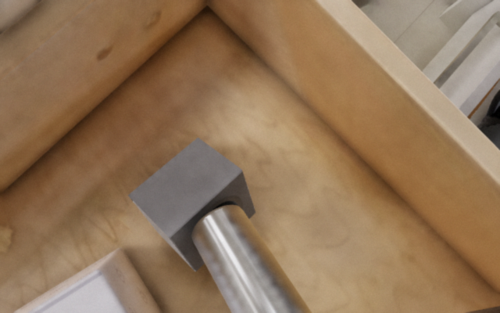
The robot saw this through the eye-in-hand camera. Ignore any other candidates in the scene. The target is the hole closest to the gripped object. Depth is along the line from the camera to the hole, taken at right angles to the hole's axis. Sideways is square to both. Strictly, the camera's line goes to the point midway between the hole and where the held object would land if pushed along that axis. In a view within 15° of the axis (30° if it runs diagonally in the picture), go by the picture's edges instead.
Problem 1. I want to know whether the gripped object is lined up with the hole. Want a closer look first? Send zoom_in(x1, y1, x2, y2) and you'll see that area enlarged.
zoom_in(120, 73, 360, 313)
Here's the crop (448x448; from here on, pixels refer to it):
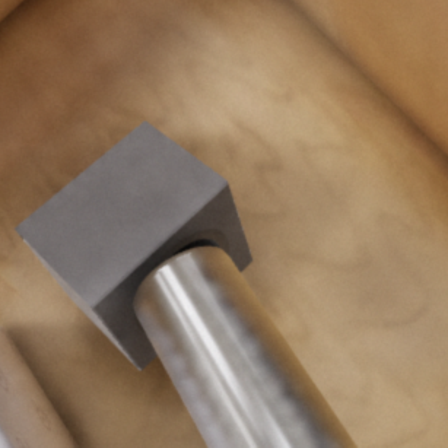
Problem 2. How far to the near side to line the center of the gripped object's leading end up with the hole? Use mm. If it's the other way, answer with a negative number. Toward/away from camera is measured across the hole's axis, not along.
-13
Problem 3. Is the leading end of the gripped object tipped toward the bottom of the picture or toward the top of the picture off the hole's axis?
Up
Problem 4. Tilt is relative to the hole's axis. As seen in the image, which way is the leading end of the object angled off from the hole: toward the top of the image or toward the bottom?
top
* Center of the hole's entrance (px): [183, 281]
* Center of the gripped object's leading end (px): [179, 279]
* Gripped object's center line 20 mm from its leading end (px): [220, 346]
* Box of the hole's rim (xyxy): [143, 238, 220, 323]
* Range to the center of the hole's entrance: 18.7 cm
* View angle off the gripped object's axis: 63°
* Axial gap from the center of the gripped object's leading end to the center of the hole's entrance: 6 mm
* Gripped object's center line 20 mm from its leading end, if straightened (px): [236, 330]
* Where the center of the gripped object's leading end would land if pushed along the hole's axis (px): [163, 264]
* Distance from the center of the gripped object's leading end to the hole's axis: 13 mm
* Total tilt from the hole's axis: 15°
